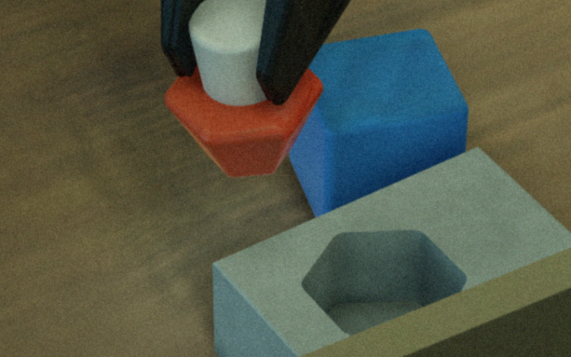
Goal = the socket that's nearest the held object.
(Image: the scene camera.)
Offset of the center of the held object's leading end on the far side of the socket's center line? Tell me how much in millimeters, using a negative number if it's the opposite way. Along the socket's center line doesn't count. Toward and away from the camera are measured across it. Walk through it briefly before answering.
Leading end at (249, 152), socket at (384, 281)
Gap along the axis ≈ 24.9 mm
Pushed straight in, it lands at (250, 250)
Its miss has a component of 29.0 px further from the camera
Scale that way ≈ 3.62 px/mm
Offset = 29.0 / 3.62 = 8.0 mm
Answer: 8.0

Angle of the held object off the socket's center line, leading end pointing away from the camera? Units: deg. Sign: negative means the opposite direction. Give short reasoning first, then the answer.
Leading end at (249, 152)
30 mm back along its center line: (237, 27)
If it were straight, that would be at (248, 24)
The difference has a component of 2.8 px nearer to the camera
At about 3.48 px/mm, that's 2.8 / 3.48 = 0.8 mm
Its upper end leans asin(0.8 / 30) = 2° that way, so its leading end points further from the camera
Answer: 2

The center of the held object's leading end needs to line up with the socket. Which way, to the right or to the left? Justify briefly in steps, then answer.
Leading end at (249, 152), socket at (384, 281)
Gap along the axis ≈ 24.9 mm
Pushed straight in, it lands at (250, 250)
Its miss has a component of 134.1 px to the left
Scale that way ≈ 5.24 px/mm
Offset = 134.1 / 5.24 = 25.6 mm
Answer: Right
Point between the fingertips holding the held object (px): (224, 78)
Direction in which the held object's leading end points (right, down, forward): [0.05, 0.74, 0.67]
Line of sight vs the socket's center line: 46 deg
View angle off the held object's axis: 48 deg
